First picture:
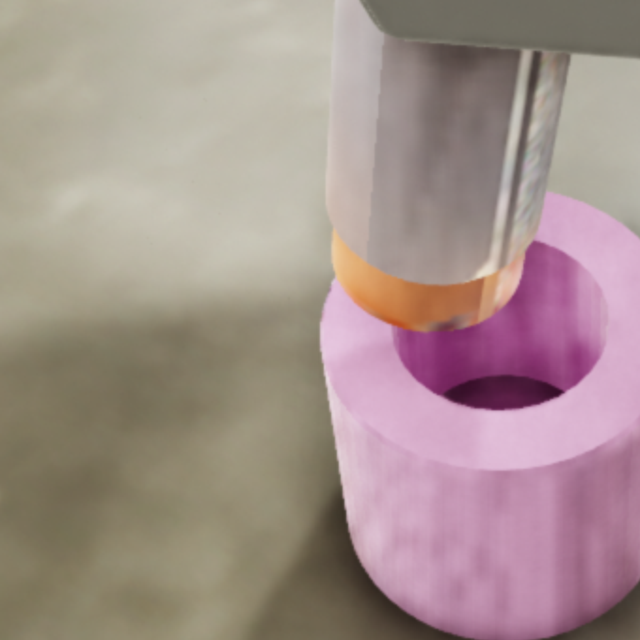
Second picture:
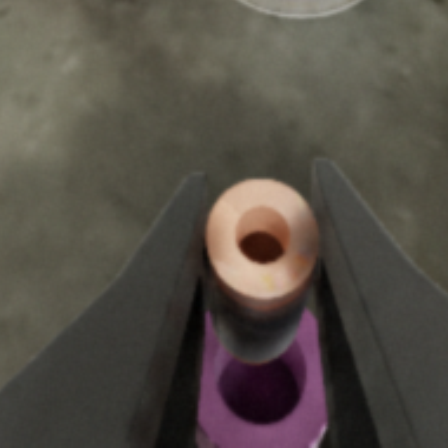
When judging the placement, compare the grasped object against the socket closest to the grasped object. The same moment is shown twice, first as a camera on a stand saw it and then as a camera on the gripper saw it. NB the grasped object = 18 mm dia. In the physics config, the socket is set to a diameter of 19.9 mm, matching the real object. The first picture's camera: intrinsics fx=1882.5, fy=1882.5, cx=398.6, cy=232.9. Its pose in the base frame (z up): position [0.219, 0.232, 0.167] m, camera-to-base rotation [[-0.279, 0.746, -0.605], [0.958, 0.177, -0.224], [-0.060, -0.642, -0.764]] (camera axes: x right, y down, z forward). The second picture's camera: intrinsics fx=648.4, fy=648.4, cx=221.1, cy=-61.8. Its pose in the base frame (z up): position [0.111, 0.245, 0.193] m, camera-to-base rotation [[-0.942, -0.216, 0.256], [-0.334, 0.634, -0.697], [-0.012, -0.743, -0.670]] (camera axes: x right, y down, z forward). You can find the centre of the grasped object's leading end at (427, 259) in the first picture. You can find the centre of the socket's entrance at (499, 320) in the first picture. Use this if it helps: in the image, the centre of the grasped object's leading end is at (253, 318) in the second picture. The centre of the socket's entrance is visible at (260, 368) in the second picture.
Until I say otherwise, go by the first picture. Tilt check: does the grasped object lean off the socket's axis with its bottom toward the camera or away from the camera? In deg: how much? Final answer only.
0°
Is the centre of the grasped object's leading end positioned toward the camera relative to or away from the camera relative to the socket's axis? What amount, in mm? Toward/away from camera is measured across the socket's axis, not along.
toward, 2 mm
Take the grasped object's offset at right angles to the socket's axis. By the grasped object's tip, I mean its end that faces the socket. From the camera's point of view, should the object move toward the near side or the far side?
Toward the far side.
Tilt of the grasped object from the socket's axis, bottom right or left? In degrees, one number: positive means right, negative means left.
-7
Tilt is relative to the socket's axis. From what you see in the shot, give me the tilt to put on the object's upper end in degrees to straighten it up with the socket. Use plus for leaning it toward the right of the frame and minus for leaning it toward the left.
-7°
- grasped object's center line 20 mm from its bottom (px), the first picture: (445, 97)
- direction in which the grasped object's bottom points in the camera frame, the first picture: [-0.06, 0.64, 0.76]
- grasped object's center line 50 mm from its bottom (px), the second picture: (260, 249)
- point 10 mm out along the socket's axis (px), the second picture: (261, 354)
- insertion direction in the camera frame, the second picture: [0.01, 0.74, 0.67]
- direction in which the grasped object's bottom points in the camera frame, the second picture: [0.02, 0.66, 0.75]
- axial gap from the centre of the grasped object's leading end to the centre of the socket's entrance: 11 mm
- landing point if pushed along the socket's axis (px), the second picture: (252, 336)
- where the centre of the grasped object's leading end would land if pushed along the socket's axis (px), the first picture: (433, 337)
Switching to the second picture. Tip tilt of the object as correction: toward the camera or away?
As correction, the tip should be tilted 7° toward the camera.
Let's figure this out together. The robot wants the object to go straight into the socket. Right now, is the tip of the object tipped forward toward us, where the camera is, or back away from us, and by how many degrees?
Back away from us, 7 degrees.
